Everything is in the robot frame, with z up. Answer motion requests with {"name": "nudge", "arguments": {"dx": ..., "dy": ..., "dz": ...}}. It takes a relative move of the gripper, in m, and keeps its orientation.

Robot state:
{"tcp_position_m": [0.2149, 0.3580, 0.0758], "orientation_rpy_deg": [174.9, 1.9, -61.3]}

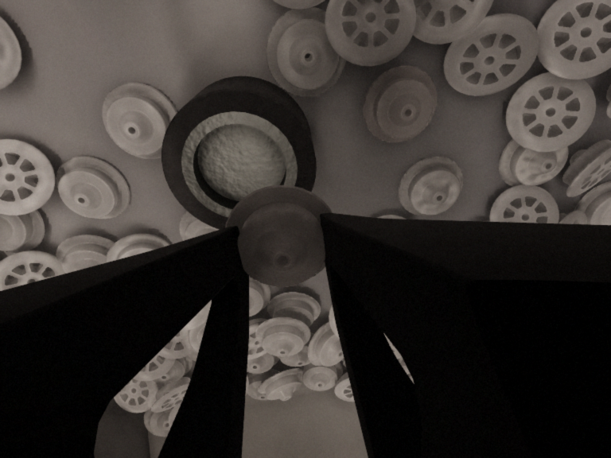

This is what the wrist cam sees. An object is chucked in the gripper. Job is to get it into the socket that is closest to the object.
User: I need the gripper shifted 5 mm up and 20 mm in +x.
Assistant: {"name": "nudge", "arguments": {"dx": 0.0200, "dy": 0.0000, "dz": 0.0050}}
